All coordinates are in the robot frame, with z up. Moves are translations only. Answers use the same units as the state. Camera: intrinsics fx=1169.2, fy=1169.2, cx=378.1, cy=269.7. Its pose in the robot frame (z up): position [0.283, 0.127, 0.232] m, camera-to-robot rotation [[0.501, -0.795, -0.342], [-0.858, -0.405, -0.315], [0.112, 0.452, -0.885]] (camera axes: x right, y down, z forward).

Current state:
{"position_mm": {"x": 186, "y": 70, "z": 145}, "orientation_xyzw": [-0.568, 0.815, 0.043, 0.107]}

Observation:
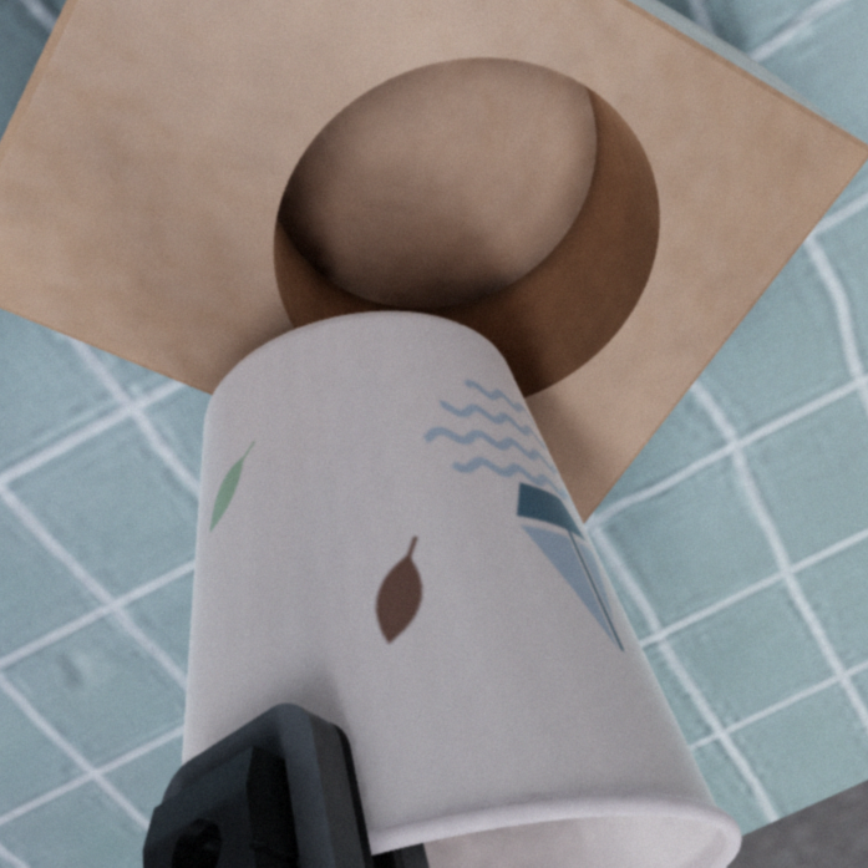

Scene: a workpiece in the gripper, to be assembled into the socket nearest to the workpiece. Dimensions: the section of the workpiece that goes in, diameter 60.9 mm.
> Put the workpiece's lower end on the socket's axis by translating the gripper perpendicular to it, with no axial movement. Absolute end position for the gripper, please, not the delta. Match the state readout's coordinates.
{"x": 215, "y": 64, "z": 145}

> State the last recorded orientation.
[-0.568, 0.815, 0.043, 0.107]
